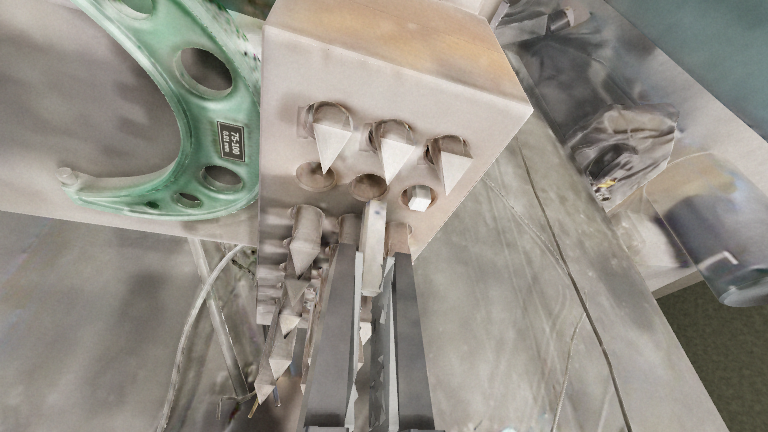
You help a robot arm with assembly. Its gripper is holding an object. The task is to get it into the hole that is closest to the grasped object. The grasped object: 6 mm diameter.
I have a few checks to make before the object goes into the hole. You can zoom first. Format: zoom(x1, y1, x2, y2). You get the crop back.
zoom(270, 150, 450, 330)
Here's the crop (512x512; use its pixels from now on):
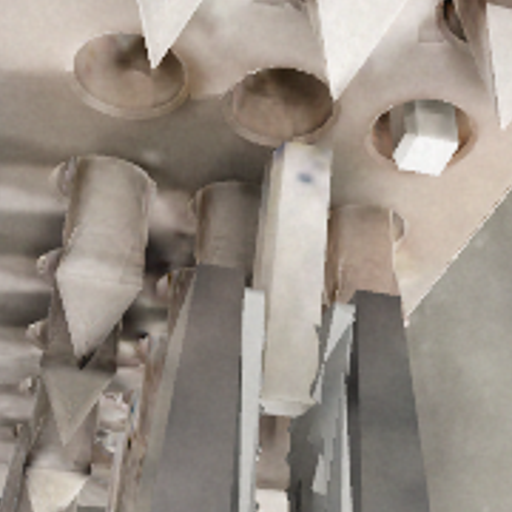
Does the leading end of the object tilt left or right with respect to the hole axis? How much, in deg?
3.9° right
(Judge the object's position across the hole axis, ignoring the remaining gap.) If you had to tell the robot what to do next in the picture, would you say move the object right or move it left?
I'd say move it left.
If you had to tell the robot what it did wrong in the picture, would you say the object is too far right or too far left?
I'd say it's too far right.
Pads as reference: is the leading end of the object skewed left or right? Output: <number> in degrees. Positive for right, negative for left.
0.0
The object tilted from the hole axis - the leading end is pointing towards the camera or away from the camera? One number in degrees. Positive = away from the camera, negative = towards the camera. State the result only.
-10.4
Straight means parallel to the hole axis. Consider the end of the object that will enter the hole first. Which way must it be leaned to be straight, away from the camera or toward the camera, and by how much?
Away from the camera, 10.4°
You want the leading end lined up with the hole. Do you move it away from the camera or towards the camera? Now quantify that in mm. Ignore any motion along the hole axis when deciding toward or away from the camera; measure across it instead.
0 mm
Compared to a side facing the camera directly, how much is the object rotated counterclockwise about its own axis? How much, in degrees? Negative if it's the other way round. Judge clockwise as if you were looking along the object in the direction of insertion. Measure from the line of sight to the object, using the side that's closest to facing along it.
-13.0
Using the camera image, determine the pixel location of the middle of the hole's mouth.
(281,108)
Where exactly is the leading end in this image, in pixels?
(297,157)
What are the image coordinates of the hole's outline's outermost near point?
(281,70)
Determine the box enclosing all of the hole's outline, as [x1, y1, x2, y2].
[227, 70, 335, 143]
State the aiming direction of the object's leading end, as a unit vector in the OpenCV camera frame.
[0.06, -0.89, 0.46]
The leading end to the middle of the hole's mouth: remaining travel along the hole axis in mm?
7 mm
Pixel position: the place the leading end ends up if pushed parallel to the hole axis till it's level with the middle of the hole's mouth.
(297,109)
